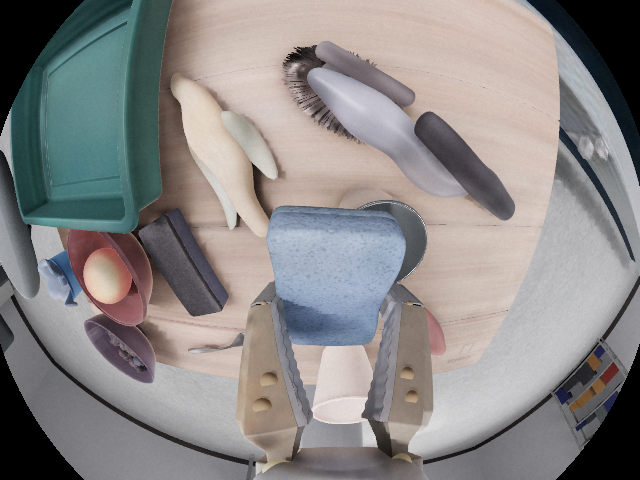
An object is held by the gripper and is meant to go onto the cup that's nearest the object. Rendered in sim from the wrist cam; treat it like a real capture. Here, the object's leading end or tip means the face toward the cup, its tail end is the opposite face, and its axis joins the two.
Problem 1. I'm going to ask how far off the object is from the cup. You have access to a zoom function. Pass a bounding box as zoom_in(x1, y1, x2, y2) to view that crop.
zoom_in(160, 120, 520, 480)
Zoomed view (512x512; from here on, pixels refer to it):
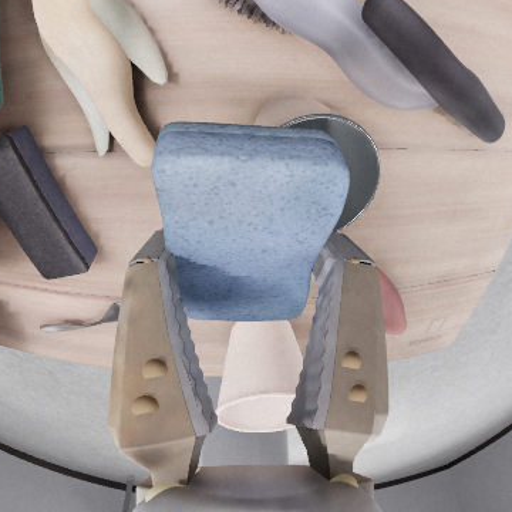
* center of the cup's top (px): (316, 182)
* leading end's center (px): (245, 230)
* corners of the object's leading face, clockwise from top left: (152, 120), (344, 121), (297, 290), (185, 291)
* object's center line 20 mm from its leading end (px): (246, 268)
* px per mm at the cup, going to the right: 2.1
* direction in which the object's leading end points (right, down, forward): [0.01, -0.65, 0.76]
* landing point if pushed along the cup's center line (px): (244, 210)
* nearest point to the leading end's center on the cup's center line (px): (325, 200)
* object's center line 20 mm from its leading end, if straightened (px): (247, 260)
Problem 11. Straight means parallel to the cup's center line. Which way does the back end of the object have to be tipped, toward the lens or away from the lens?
Toward the lens
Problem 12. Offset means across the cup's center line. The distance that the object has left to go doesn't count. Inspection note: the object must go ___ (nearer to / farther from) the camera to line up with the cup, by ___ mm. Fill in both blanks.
Nearer to, 4.6 mm
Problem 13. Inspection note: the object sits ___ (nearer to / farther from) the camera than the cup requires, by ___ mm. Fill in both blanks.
Farther from, 4.6 mm
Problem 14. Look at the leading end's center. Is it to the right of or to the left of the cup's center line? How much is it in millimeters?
left, 36.9 mm
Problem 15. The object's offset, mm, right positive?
-36.9 mm
